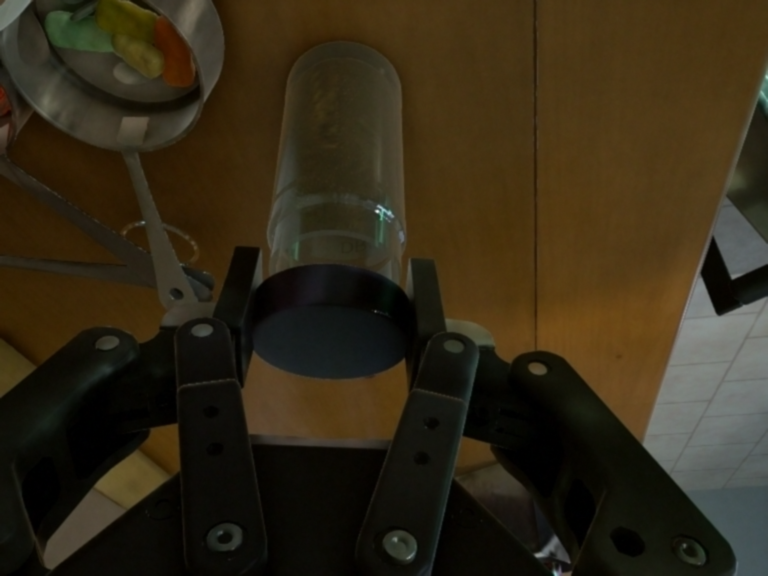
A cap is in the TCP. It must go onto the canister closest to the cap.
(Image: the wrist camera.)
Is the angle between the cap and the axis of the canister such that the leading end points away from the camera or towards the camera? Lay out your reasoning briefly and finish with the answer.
If it were straight, the cap would be seen about 55° from end-on
It's seen about 59° from end-on
Its rear end leans 59 - 55 = 4° away from the camera, so its leading end points towards the camera
=> towards

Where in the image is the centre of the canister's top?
[335, 273]

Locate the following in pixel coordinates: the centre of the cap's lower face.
[332, 308]

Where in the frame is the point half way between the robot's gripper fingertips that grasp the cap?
[334, 278]

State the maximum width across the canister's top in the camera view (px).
132

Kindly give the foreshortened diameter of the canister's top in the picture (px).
80

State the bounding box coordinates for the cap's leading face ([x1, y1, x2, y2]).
[252, 262, 410, 344]

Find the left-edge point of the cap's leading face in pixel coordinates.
[252, 303]

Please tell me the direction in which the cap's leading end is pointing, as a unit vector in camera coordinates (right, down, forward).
[0.01, -0.84, 0.55]

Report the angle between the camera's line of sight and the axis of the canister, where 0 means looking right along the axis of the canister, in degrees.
52

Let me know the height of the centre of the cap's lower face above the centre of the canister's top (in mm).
11.7

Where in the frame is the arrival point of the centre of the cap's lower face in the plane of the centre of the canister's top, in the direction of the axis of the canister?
[333, 275]
